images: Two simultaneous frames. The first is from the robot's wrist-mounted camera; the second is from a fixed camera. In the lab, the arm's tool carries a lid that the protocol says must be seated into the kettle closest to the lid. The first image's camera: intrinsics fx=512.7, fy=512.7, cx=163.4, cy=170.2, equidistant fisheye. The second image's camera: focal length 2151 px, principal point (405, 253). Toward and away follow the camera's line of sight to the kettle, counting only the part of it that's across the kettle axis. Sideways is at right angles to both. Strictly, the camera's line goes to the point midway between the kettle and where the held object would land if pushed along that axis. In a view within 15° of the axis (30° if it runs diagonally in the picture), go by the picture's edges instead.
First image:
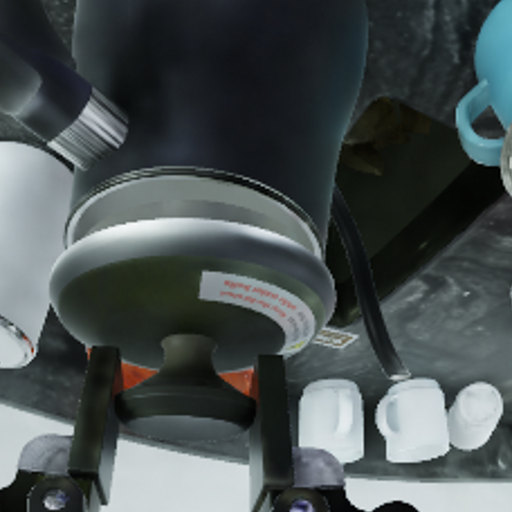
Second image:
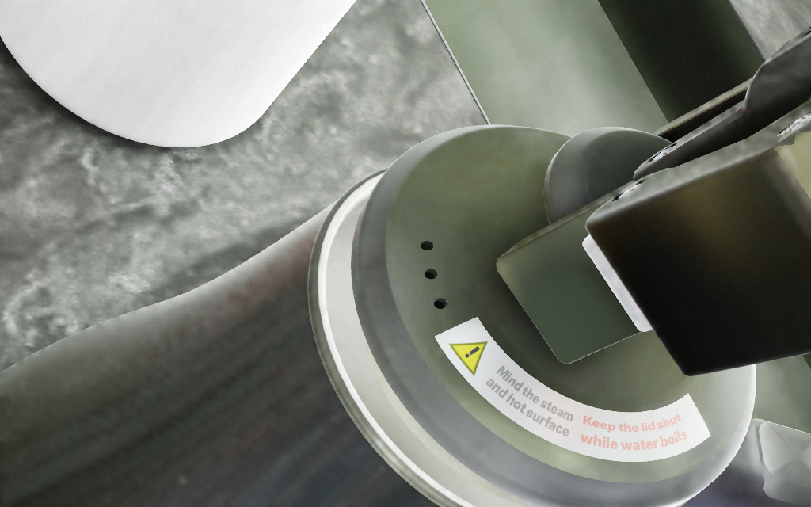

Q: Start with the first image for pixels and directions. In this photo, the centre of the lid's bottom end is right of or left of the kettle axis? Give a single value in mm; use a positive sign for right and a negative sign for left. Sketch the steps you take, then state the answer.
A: Leading end at (193, 271), kettle at (192, 267)
Gap along the axis ≈ 4.1 mm
Pushed straight in, it lands at (194, 260)
Its miss has a component of 1.6 px right
Scale that way ≈ 3.29 px/mm
Offset = 1.6 / 3.29 = 0.5 mm
=> 0.5
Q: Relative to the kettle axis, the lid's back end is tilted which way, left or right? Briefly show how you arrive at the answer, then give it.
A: Leading end at (193, 271)
30 mm back along its center line: (188, 366)
If it were straight, that would be at (180, 363)
The difference has a component of 8.3 px right
At about 3.78 px/mm, that's 8.3 / 3.78 = 2.2 mm
Its back end leans asin(2.2 / 30) = 4° that way, so its leading end points left
=> Right
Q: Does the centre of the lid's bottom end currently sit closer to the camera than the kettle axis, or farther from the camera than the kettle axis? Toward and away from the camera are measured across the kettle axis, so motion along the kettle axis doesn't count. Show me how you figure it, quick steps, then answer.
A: The first image: leading end at (193, 271), kettle at (192, 267)
The second image: leading end at (527, 347), kettle at (504, 341)
Let g be the gap along the axis, d the offset away from the first image's camera, and s the offset to the right in the first image
s ≈ 0.5 mm
In the first image it looks 1.3 mm out along the axis: 0.82 g + 0.57 d = 1.3
In the second image it looks 3.6 mm across the axis (down is positive): -1.0 d - 0.07 s = 3.6
Solving: g = 4.1 mm, d = -3.6 mm
=> Closer
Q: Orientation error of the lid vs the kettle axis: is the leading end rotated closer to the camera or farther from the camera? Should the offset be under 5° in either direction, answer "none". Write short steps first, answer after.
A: If it were straight, the lid would be seen about 56° from end-on
It's seen about 59° from end-on
Its back end leans 59 - 56 = 3° farther from the camera, so its leading end points closer to the camera
=> none
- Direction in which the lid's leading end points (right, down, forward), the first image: [0.07, -0.74, 0.67]
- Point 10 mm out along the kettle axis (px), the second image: (533, 315)
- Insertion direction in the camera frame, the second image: [-0.51, 0.52, 0.69]
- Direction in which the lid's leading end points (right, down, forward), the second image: [-0.42, 0.54, 0.73]
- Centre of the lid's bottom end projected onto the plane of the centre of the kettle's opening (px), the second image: (515, 358)
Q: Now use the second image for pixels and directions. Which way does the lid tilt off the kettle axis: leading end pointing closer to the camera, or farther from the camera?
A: Farther
